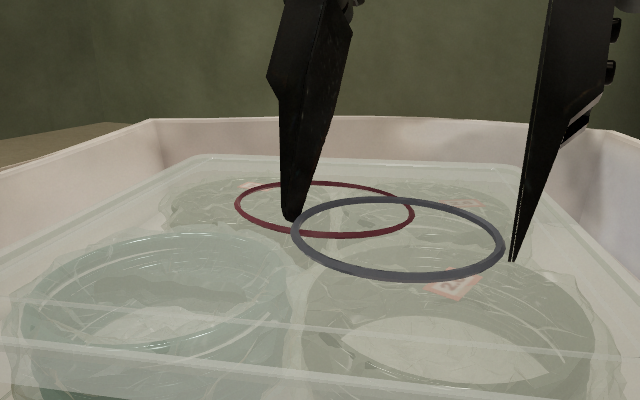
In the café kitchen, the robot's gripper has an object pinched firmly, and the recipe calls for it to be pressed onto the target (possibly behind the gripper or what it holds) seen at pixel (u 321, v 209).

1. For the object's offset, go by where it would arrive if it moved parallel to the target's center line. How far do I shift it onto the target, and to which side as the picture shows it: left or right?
19.5 mm to the left

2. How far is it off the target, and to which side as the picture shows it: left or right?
19.5 mm to the right

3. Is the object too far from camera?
No
